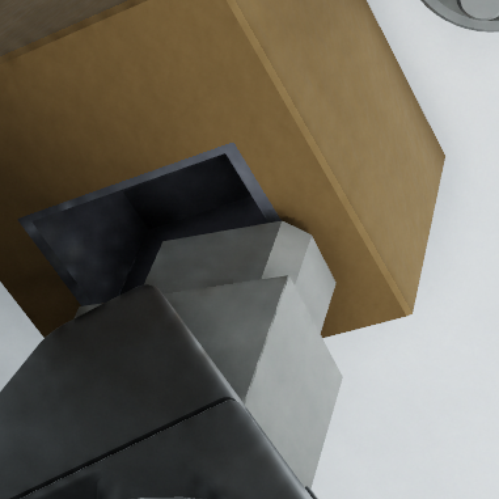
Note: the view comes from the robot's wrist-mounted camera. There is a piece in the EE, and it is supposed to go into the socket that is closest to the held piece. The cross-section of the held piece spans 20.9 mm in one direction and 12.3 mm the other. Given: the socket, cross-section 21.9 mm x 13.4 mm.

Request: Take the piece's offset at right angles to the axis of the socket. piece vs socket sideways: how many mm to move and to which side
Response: 7.4 mm, left

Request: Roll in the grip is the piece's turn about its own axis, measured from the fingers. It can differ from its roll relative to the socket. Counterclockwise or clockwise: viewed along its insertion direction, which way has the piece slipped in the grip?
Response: It has slipped clockwise in the grip.

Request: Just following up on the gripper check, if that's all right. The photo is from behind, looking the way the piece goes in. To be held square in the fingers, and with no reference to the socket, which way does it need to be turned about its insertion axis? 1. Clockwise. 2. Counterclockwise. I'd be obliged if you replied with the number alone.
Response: 2

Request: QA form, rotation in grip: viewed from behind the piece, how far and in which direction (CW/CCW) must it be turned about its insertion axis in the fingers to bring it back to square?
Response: 6.1° CCW

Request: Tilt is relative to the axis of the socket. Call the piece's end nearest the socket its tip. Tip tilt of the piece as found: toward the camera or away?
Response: As found, the tip is tilted 5.0° toward the camera.

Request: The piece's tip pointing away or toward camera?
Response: toward

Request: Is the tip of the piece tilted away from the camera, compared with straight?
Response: No

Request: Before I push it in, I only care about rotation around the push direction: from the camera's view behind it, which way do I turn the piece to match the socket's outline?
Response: Counterclockwise
